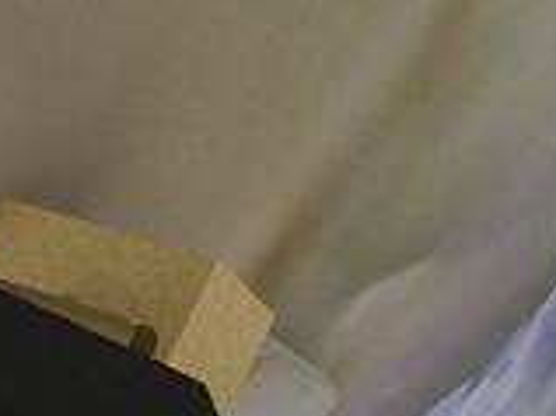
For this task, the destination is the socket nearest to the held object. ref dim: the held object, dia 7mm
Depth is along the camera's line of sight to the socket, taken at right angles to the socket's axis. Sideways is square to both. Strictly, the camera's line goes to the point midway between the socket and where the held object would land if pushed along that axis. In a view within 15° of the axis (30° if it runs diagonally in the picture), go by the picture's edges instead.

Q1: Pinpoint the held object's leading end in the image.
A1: [119, 334]
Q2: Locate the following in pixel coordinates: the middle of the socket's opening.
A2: [139, 343]
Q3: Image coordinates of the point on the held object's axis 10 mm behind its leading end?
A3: [83, 323]
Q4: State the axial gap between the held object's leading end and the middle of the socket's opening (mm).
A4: 3.5
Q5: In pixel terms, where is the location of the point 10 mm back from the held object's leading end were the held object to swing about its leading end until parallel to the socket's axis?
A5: [89, 314]
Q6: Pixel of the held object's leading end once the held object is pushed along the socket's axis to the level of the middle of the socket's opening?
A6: [129, 340]
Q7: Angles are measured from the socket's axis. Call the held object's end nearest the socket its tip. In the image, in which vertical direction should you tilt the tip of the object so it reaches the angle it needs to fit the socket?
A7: Down
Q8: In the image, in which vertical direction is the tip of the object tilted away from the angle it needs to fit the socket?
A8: Up
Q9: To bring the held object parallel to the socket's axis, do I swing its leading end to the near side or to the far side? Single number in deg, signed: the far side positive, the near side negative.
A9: +1
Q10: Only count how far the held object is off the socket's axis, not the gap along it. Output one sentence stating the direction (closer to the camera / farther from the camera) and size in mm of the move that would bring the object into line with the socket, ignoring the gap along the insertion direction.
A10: Move it 2.4 mm closer to the camera.
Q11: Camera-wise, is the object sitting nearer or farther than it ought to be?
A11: farther
